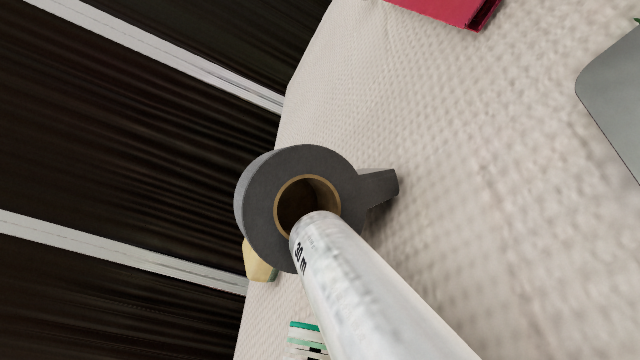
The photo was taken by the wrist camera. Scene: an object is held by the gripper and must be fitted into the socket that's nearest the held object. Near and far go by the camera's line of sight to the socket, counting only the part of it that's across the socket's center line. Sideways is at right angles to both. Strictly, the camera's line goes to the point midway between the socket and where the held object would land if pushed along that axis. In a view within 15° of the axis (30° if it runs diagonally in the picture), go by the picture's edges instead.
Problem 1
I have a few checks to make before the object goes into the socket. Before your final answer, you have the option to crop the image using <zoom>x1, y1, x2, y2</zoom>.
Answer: <zoom>230, 110, 480, 360</zoom>
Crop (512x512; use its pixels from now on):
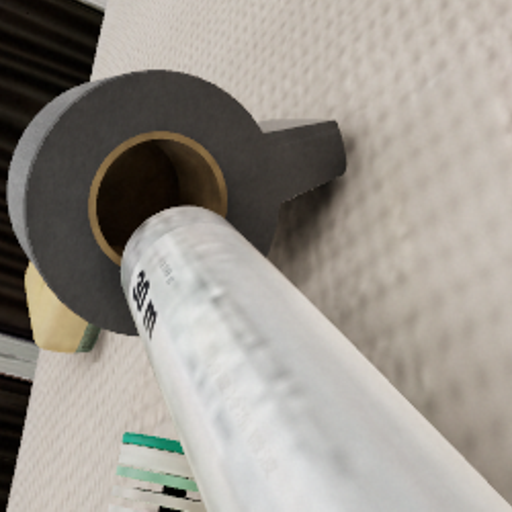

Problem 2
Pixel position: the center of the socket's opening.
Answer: (160, 204)

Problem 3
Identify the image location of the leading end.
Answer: (181, 264)

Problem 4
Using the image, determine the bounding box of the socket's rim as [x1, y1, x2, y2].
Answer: [96, 138, 220, 268]

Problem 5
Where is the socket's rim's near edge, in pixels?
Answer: (103, 175)

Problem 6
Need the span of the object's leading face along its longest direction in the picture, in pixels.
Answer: 126 px

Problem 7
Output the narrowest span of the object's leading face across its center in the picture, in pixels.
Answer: 113 px

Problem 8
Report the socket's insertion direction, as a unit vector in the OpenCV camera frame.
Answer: [-0.33, -0.03, 0.94]

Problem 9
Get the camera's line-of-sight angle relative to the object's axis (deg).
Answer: 26°

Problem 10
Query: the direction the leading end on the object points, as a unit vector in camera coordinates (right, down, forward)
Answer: [-0.25, -0.21, 0.95]

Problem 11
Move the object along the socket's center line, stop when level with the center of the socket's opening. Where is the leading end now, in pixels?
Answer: (176, 261)

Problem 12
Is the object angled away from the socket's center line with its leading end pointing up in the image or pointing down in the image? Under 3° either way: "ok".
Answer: Up

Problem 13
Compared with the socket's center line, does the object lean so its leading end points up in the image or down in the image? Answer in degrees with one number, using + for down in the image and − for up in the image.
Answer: -11

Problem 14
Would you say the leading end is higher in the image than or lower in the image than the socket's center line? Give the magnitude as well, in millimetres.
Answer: Lower, 13.1 mm

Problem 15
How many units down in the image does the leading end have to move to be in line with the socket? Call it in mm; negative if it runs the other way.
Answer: -13.1

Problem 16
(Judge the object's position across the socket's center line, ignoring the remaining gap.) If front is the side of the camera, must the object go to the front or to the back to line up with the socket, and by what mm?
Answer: To the front, 12.5 mm.
